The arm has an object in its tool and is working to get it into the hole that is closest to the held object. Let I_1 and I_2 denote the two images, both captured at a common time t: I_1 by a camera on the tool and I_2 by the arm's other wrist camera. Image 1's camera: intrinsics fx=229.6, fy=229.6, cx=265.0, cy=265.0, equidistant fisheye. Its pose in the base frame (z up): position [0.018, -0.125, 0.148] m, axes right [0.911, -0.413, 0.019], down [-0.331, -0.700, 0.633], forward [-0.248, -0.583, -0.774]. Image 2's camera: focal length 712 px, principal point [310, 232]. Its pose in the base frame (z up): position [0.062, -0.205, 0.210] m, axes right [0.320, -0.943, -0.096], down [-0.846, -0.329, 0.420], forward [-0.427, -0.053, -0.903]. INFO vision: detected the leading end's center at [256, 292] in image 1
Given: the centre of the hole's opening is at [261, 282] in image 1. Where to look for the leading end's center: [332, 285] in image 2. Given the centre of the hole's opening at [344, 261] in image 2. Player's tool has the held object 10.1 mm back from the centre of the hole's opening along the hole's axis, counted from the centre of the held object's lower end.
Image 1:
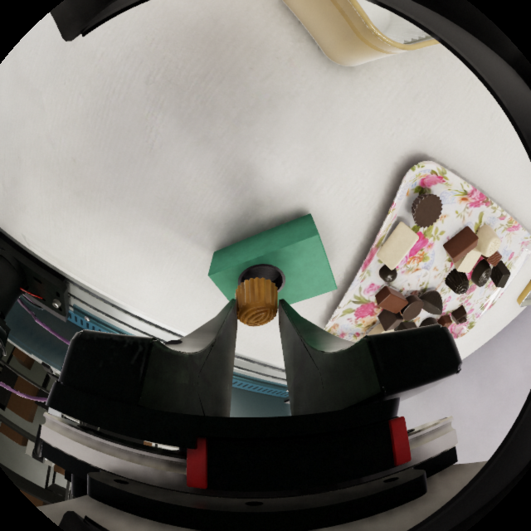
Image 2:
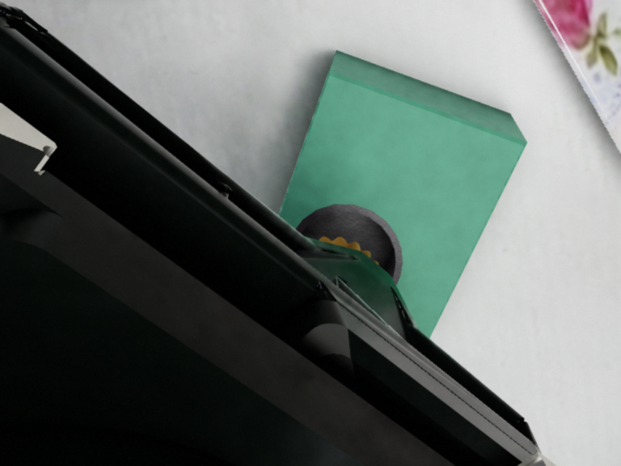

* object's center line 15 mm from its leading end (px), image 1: [256, 309]
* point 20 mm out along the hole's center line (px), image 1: [261, 303]
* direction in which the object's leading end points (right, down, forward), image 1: [-0.04, -0.64, 0.77]
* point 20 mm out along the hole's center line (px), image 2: [340, 296]
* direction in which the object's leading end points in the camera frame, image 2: [0.08, -0.41, 0.91]
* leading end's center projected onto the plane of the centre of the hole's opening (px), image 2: [335, 268]
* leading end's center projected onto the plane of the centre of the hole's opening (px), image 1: [256, 282]
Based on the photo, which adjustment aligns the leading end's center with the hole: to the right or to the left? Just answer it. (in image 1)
right
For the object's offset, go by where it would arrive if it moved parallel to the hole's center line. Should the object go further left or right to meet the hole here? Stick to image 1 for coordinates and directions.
right
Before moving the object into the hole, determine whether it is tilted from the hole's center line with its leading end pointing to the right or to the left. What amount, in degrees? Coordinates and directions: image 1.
left, 1 degree
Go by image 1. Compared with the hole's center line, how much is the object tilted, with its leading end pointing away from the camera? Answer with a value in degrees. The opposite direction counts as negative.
0
